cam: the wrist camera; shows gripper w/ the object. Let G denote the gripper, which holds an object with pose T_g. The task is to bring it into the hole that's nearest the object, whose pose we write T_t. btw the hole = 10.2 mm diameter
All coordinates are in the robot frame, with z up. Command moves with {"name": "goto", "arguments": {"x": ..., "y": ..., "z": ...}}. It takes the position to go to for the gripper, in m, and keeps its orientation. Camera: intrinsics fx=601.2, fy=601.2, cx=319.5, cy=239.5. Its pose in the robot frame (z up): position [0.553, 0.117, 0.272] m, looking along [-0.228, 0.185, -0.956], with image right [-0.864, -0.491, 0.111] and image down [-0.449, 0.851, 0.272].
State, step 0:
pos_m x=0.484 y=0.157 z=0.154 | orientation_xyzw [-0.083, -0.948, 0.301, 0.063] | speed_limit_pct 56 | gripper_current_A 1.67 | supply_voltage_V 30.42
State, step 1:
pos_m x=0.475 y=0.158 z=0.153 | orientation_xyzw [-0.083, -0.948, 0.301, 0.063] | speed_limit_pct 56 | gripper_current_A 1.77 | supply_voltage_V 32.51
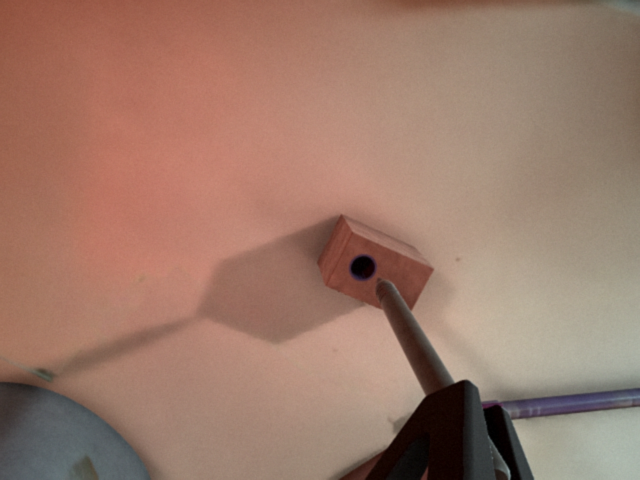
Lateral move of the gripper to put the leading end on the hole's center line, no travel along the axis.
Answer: {"name": "goto", "arguments": {"x": 0.481, "y": 0.159, "z": 0.153}}
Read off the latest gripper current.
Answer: 1.77 A
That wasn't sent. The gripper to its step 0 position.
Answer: {"name": "goto", "arguments": {"x": 0.484, "y": 0.157, "z": 0.154}}
